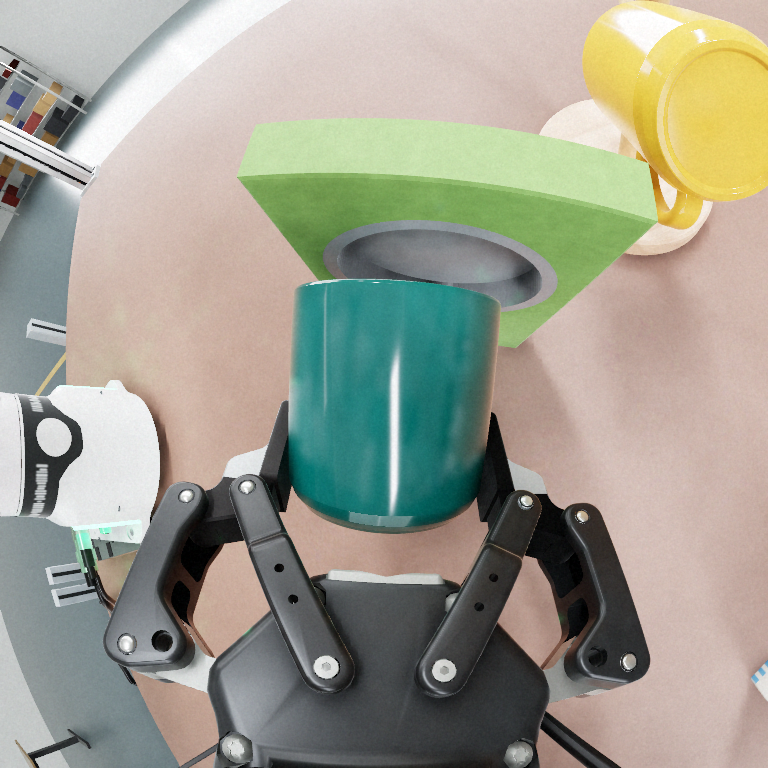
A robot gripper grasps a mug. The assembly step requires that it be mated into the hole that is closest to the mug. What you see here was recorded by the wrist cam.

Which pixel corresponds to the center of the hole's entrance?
[439, 278]
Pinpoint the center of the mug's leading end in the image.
[397, 296]
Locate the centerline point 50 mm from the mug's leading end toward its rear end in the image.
[387, 436]
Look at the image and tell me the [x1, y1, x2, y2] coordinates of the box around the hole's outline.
[337, 229, 542, 309]
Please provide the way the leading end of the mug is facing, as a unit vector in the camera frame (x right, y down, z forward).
[0.07, -0.99, -0.10]
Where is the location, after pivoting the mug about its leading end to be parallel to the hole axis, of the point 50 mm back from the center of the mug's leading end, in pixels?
[377, 439]
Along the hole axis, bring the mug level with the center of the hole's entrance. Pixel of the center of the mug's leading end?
[401, 267]
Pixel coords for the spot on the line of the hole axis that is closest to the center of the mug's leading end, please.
[435, 306]
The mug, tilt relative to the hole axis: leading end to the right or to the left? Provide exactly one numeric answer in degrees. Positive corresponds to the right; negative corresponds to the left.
-3.5
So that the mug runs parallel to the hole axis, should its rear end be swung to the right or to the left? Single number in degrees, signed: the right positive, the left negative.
-3.5
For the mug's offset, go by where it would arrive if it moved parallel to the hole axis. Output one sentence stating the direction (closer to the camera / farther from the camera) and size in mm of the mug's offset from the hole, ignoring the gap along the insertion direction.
The mug is 6.0 mm closer to the camera.
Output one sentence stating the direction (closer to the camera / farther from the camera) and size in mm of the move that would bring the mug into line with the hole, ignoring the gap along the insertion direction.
Move it 6.0 mm farther from the camera.
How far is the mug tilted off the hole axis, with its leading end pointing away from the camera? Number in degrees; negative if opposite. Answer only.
-10.4
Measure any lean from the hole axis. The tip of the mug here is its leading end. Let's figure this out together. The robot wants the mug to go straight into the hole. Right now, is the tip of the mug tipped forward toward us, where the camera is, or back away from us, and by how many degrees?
Forward toward us, 10.4 degrees.
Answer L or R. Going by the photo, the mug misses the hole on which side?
L
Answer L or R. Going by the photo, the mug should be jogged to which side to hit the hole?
R
